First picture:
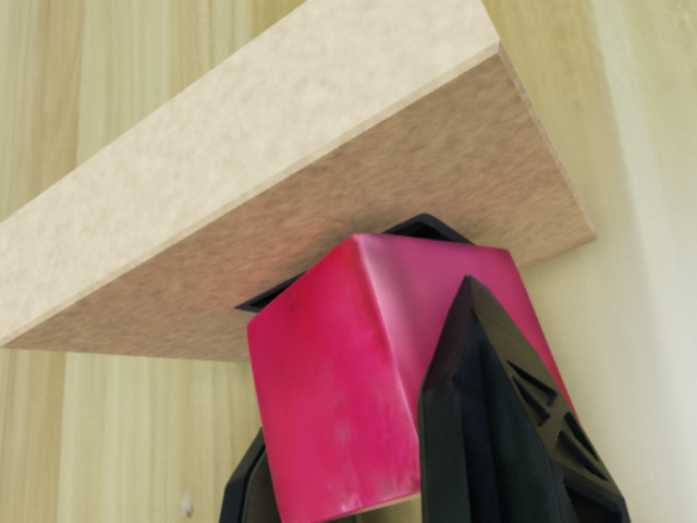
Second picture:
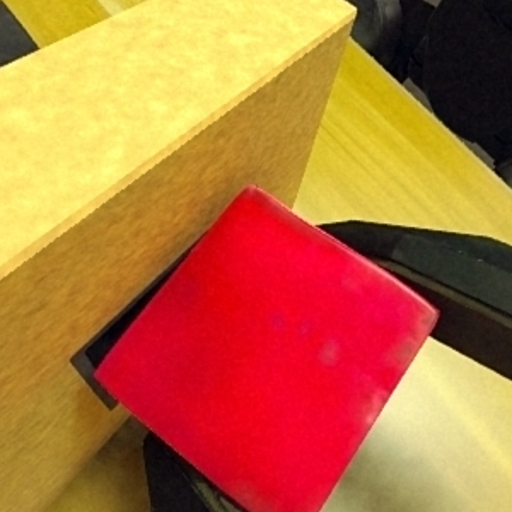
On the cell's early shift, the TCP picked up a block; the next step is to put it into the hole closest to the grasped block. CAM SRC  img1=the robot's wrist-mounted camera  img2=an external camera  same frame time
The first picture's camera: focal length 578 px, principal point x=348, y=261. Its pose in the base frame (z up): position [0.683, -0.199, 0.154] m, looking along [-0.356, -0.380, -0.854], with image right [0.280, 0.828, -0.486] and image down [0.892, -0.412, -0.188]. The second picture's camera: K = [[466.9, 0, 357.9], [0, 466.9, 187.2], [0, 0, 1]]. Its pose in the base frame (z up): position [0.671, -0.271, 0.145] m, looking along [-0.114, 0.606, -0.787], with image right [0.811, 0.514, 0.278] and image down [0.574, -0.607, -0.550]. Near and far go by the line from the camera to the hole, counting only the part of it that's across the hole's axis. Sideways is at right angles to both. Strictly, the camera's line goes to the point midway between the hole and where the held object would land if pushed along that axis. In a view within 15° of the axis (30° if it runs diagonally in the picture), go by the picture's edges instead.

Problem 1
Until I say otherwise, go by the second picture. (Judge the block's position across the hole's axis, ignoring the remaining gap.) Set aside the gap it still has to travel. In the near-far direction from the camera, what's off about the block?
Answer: It's too near the camera.

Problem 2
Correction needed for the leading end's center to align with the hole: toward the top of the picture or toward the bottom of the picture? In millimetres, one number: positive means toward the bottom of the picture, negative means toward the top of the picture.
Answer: 5.9

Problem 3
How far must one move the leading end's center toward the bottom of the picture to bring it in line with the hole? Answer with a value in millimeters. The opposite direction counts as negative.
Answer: 5.9

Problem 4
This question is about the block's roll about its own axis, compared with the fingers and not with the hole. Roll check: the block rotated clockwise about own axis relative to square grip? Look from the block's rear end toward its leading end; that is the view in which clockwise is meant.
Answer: No

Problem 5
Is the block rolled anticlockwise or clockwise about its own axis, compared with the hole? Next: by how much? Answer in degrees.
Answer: 22° anticlockwise

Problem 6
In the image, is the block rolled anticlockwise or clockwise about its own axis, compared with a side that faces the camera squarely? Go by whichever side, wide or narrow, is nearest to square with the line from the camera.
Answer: Anticlockwise

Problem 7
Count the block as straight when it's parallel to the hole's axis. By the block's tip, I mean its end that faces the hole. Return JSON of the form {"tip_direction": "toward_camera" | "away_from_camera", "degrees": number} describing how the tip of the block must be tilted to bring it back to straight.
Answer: {"tip_direction": "toward_camera", "degrees": 3}

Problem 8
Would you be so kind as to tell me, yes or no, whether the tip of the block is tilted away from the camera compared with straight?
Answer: Yes
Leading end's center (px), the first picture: x=375, y=286
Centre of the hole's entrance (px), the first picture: x=376, y=282
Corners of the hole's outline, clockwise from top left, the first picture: x=247, y=305, x=421, y=218, x=486, y=262, x=346, y=324
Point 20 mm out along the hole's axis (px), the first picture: x=405, y=369
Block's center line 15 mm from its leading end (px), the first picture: x=396, y=357
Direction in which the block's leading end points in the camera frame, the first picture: [-0.24, -0.88, 0.40]
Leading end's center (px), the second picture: x=209, y=284
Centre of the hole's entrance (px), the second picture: x=182, y=301
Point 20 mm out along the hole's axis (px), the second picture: x=255, y=359
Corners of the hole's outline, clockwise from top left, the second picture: x=83, y=351, x=252, y=192, x=237, y=273, x=117, y=402
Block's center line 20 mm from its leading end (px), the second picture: x=288, y=343
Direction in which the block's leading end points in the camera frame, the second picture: [-0.82, -0.55, 0.17]
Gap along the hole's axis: 4.0 mm
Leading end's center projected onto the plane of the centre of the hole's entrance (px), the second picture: x=194, y=272
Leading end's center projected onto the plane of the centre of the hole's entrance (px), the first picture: x=369, y=268

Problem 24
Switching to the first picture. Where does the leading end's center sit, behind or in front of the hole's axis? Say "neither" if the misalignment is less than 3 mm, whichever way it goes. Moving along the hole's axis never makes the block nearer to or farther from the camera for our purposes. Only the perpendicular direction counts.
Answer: In front

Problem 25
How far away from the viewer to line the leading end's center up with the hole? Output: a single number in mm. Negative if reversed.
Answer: 10.0
